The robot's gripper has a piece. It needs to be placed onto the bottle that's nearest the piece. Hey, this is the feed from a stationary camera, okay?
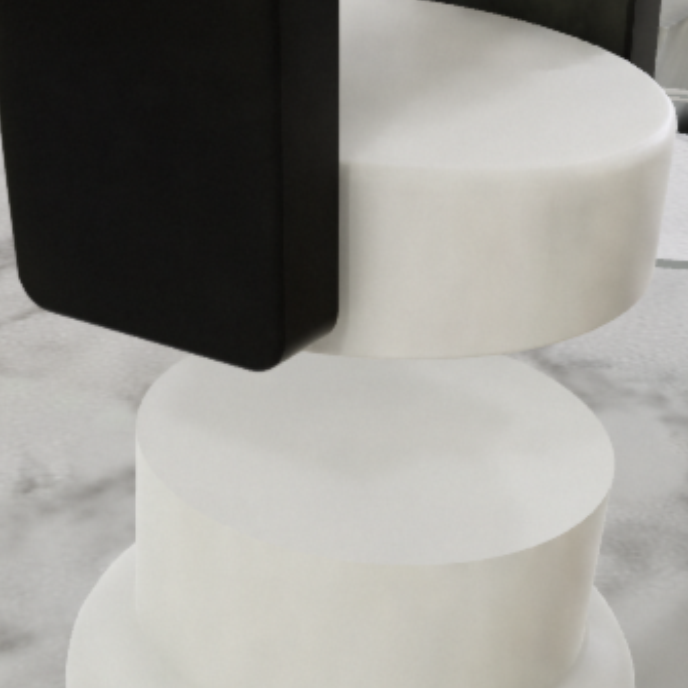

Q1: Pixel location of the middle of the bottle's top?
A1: (381, 428)
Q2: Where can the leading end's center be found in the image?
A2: (366, 231)
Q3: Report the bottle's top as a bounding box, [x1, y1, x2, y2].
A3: [135, 324, 614, 563]
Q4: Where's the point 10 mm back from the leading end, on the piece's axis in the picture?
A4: (376, 110)
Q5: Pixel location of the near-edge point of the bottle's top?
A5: (372, 563)
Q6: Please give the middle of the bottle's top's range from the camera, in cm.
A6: 12.9 cm
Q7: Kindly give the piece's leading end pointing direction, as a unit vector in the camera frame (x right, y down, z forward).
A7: [-0.13, 0.86, 0.49]
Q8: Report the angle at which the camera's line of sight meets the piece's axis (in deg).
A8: 68 degrees
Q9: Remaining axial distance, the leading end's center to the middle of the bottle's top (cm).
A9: 1.70 cm
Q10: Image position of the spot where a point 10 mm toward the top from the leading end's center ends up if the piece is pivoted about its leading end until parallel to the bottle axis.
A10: (376, 110)
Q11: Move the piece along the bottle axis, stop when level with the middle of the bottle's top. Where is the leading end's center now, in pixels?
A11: (350, 415)
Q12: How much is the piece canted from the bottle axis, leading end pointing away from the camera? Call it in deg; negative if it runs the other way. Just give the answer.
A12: 0
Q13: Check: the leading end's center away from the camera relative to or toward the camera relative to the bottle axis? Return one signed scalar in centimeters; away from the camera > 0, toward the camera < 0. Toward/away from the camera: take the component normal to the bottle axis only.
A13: 0.17
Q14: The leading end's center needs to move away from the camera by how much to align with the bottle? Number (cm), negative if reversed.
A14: -0.17
